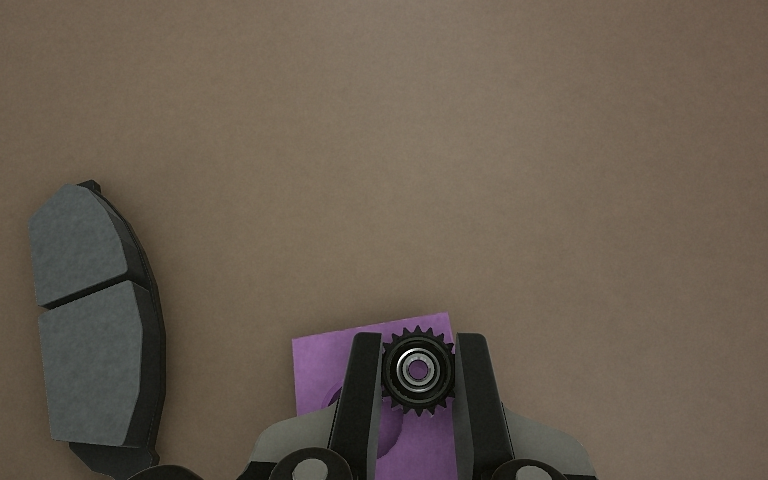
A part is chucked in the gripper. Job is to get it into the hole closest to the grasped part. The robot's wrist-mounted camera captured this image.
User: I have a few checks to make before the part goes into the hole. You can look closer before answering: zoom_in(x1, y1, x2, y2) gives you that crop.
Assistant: zoom_in(210, 190, 500, 480)
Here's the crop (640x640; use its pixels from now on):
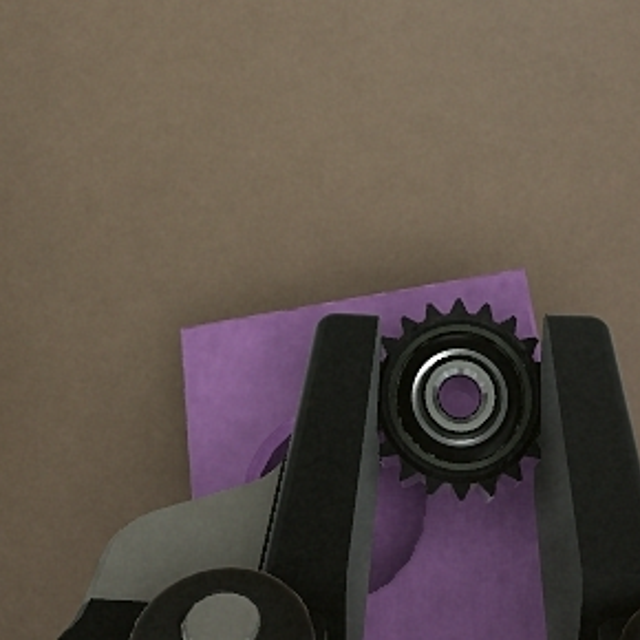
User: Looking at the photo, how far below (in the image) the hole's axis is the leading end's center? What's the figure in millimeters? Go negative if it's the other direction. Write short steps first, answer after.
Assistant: Leading end at (457, 411), hole at (332, 500)
Gap along the axis ≈ 10.2 mm
Pushed straight in, it lands at (462, 424)
Its miss has a component of 74.2 px toward the top of the picture
Scale that way ≈ 8.87 px/mm
Offset = 74.2 / 8.87 = 8.4 mm
=> -8.4
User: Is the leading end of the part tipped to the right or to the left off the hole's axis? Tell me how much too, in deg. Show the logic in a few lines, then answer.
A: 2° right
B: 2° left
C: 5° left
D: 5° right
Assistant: Leading end at (457, 411)
10 mm back along its center line: (459, 397)
If it were straight, that would be at (451, 396)
The difference has a component of 8.3 px to the right
At about 9.82 px/mm, that's 8.3 / 9.82 = 0.8 mm
Its back end leans asin(0.8 / 10) = 5° that way, so its leading end points to the left
=> C
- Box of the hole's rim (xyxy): [240, 404, 426, 603]
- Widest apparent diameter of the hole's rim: 199 px
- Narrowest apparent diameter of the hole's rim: 184 px
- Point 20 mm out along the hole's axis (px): (300, 484)
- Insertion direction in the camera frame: [0.12, 0.40, 0.91]
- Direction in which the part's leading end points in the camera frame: [0.04, 0.39, 0.92]
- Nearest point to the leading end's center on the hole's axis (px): (317, 493)
